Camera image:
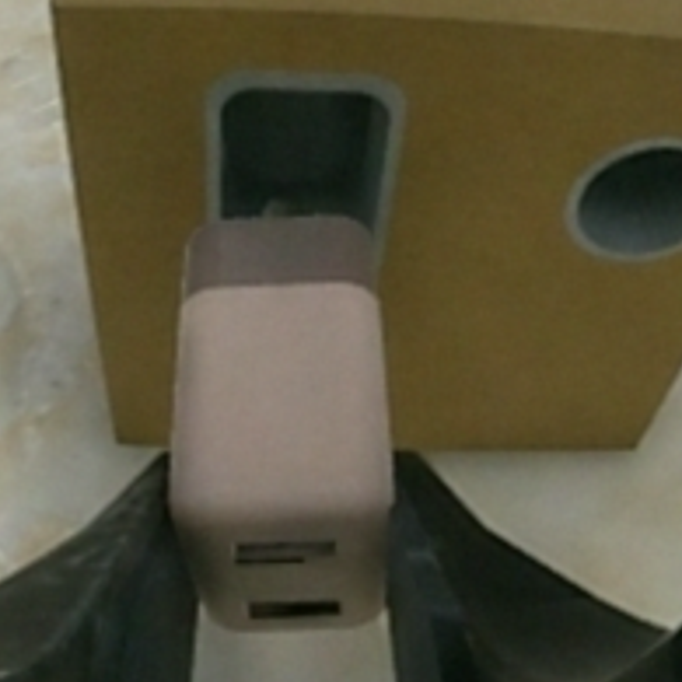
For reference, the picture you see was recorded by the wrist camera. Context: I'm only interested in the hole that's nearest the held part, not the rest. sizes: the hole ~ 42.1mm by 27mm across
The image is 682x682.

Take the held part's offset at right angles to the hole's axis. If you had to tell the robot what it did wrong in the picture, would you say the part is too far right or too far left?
I'd say it's too far left.

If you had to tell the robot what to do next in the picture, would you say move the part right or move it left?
I'd say move it right.

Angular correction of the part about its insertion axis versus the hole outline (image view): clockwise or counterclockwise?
clockwise

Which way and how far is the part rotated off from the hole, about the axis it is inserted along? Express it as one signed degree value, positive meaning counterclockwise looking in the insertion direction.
+6°

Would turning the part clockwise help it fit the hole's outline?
Yes.
